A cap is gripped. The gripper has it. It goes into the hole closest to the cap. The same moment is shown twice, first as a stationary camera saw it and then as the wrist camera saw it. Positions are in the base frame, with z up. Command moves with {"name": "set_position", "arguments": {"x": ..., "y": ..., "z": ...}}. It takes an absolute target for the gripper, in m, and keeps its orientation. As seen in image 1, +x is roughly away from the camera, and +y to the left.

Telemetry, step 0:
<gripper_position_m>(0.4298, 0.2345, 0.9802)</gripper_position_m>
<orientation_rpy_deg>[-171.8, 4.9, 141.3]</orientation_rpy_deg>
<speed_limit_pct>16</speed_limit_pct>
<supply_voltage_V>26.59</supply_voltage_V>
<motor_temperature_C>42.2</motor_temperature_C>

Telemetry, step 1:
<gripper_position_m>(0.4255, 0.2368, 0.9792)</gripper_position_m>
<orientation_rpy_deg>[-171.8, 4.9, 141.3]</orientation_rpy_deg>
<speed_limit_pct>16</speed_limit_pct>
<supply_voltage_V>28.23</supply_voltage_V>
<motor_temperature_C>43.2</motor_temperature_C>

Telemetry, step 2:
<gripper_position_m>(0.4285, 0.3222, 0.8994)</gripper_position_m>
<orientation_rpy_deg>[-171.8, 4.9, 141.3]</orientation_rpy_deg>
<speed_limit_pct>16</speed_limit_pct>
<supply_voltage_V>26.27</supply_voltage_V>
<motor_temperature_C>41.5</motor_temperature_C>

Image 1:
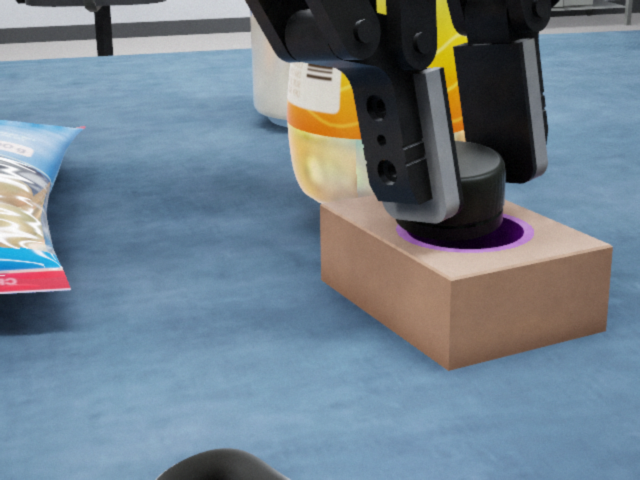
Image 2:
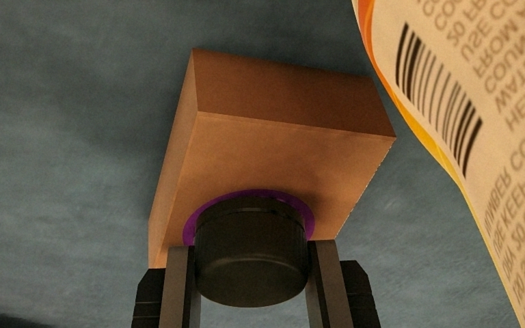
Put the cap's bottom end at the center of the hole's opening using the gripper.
{"name": "set_position", "arguments": {"x": 0.4249, "y": 0.3178, "z": 0.8973}}

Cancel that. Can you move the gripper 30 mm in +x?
{"name": "set_position", "arguments": {"x": 0.4585, "y": 0.3222, "z": 0.8994}}
